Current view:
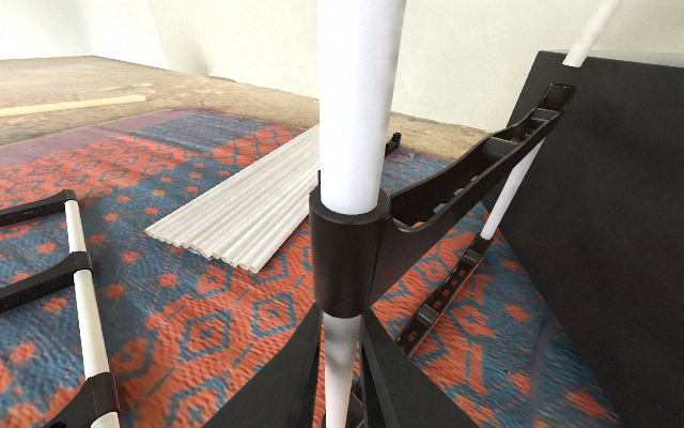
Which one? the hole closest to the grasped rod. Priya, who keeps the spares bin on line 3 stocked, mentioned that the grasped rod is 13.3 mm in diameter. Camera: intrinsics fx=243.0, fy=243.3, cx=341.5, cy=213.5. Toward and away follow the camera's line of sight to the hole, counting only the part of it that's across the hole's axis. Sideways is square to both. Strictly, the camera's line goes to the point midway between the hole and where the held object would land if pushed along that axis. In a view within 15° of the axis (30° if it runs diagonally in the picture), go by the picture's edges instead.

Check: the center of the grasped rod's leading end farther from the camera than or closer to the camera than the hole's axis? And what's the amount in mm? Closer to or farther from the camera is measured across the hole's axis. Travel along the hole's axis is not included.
Can't tell exactly from this view: somewhere between 5.0 mm closer and 23.0 mm farther. I'd look again from closer, or from another side.

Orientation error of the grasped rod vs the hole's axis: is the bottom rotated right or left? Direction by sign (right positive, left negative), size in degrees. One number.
-6

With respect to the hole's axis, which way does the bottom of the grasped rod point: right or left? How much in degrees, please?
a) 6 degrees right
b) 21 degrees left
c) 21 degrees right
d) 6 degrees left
d
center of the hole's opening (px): (563, 85)
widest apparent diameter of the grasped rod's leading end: 18 px
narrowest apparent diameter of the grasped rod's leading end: 2 px
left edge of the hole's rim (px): (554, 84)
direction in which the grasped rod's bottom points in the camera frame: [-0.09, 0.74, 0.67]
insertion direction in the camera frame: [-0.02, 0.80, 0.61]
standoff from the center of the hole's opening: 15.5 mm
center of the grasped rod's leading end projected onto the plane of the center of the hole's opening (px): (561, 84)
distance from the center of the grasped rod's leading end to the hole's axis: 3.7 mm
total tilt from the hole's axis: 6 degrees
